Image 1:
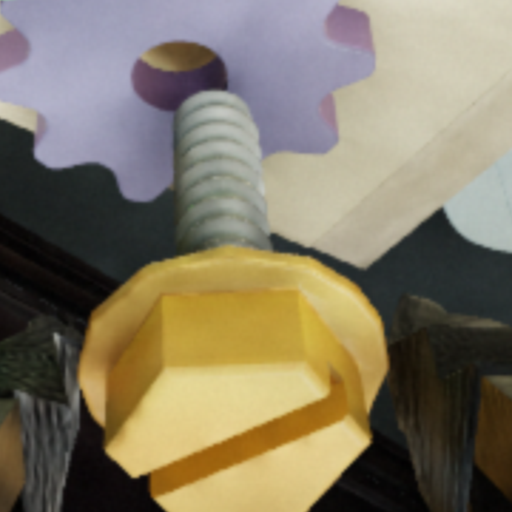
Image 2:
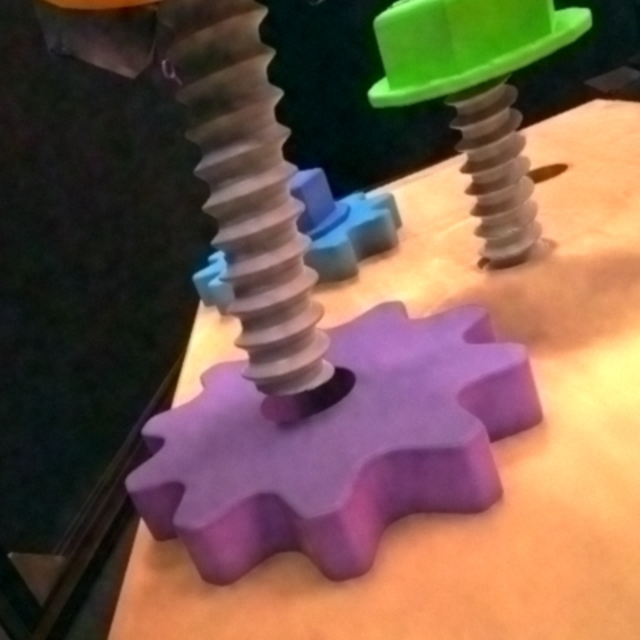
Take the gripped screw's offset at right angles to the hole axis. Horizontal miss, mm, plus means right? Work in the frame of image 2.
-1.1 mm

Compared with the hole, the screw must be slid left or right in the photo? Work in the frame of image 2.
Right

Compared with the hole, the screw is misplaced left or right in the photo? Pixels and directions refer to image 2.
Left

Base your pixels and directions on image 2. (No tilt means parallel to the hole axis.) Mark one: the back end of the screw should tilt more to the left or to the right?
left

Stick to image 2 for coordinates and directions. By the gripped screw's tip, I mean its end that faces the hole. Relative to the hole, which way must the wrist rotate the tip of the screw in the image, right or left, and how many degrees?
Right, 10 degrees

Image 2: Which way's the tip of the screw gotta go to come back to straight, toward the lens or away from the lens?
Away

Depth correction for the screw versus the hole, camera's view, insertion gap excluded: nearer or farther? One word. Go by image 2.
farther

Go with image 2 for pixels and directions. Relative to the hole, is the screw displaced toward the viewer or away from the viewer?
Toward the viewer

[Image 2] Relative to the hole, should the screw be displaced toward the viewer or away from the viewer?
Away from the viewer
